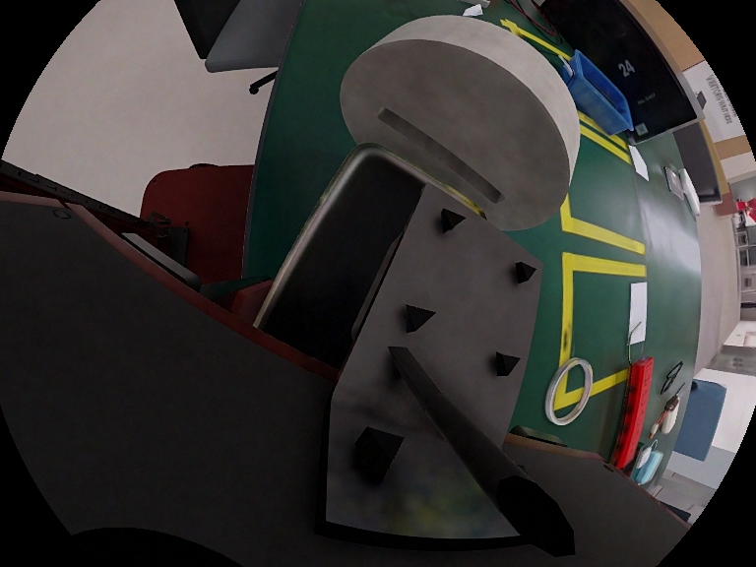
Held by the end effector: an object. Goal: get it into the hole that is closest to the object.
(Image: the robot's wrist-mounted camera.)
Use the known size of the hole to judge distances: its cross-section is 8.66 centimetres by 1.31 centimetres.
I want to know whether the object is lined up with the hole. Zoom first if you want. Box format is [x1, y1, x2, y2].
[230, 30, 630, 430]
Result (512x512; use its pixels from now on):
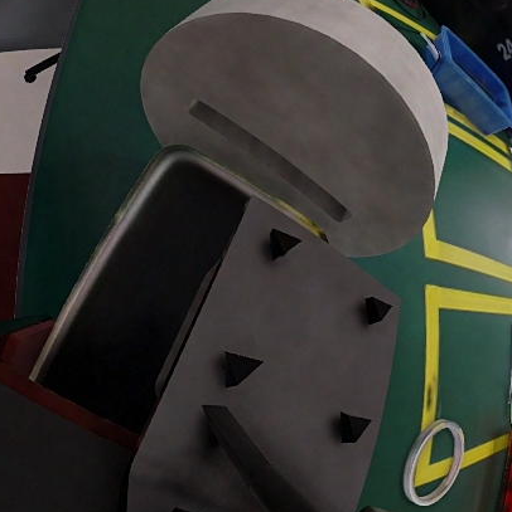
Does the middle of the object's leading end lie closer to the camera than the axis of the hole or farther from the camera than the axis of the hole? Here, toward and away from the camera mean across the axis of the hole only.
Farther
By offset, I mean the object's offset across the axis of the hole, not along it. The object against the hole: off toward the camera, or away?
away
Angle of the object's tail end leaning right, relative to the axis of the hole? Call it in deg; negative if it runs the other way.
5.3
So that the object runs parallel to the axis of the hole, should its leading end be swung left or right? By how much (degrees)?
5.3° right
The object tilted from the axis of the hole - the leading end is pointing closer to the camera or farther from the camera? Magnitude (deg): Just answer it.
1.0° farther
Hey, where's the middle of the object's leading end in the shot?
[254, 188]
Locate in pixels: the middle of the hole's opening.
[272, 160]
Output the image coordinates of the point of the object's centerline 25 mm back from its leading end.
[230, 236]
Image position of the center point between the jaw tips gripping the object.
[144, 402]
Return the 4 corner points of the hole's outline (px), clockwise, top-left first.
[193, 96], [354, 215], [338, 223], [187, 113]
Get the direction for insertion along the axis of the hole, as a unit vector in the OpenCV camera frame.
[0.53, -0.84, 0.12]
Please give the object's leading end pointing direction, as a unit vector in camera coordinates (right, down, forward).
[0.45, -0.89, 0.13]
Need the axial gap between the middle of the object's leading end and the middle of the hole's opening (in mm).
16.7
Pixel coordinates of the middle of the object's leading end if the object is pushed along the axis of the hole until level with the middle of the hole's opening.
[271, 163]
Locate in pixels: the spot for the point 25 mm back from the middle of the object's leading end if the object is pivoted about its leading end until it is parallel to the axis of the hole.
[225, 233]
